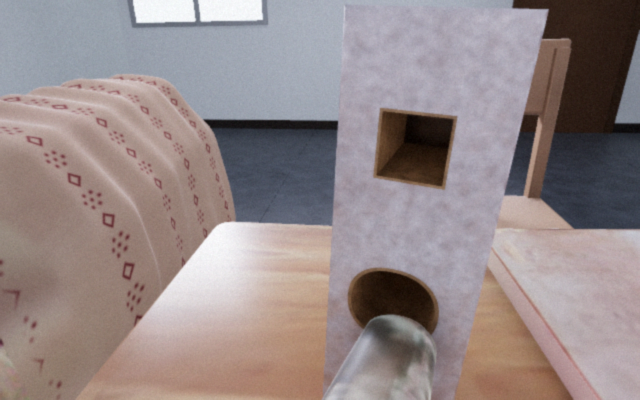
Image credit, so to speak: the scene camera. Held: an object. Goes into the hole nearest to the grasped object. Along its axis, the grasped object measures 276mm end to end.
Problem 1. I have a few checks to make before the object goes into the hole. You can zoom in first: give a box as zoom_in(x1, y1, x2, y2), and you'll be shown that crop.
zoom_in(270, 170, 500, 400)
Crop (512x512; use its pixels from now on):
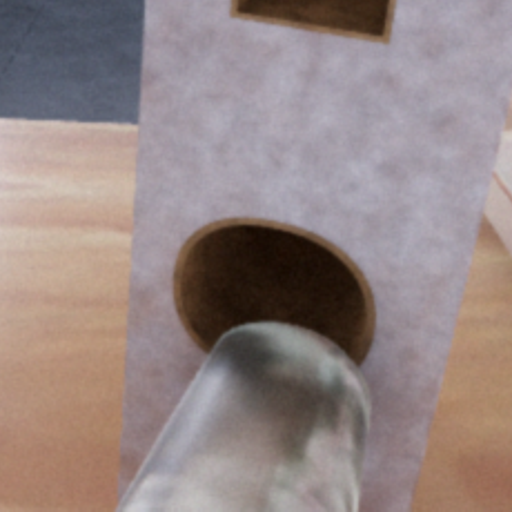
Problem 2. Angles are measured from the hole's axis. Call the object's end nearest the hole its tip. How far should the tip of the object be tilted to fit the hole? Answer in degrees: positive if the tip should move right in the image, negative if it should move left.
-2°
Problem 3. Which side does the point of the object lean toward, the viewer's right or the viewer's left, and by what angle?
The viewer's right, 2°
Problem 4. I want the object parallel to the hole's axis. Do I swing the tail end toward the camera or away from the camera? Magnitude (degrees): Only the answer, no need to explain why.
1° away
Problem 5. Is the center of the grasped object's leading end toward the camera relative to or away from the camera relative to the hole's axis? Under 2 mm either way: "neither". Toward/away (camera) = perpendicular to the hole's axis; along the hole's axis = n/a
away
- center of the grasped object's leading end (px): (291, 381)
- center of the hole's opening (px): (269, 304)
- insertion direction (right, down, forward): [0.38, -0.36, 0.85]
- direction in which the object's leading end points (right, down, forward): [0.40, -0.34, 0.85]
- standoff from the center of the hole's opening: 5.0 mm
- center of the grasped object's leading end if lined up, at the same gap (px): (261, 326)
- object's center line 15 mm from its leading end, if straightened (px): (266, 460)
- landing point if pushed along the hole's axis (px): (298, 358)
